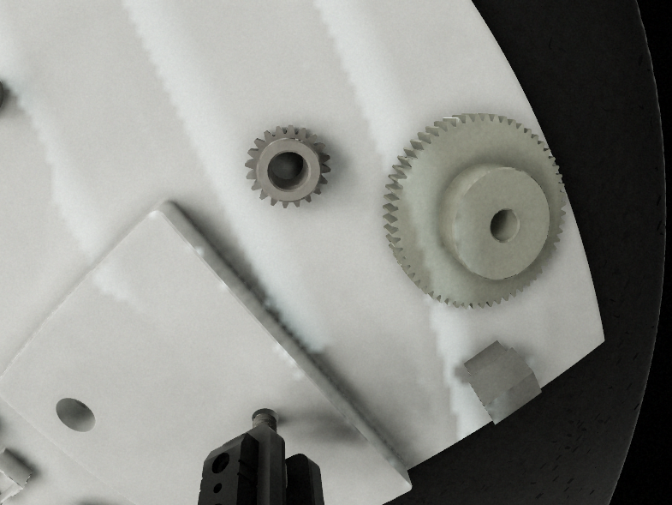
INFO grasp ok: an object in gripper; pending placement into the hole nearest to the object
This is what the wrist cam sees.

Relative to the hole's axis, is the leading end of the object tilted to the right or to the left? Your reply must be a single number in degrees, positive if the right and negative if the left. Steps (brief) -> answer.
Leading end at [264, 421]
10 mm back along its center line: [264, 442]
If it were straight, that would be at [264, 441]
The difference has a component of 0.6 px to the right
At about 3.07 px/mm, that's 0.6 / 3.07 = 0.2 mm
Its tail end leans asin(0.2 / 10) = 1° that way, so its leading end points to the left
=> -1

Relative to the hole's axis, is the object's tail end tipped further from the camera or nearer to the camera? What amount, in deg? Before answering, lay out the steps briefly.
If it were straight, the object would be seen about 42° from end-on
It's seen about 44° from end-on
Its tail end leans 44 - 42 = 2° further from the camera, so its leading end points nearer to the camera
=> Further, 2 degrees

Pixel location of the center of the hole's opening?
[265, 418]

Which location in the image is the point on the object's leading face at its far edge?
[264, 429]

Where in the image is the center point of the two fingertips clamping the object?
[267, 474]

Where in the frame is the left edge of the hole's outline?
[252, 418]

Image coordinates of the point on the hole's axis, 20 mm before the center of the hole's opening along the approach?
[264, 461]

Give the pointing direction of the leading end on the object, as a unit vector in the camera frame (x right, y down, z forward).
[-0.08, -0.51, 0.86]

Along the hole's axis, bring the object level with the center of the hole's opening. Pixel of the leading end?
[264, 418]
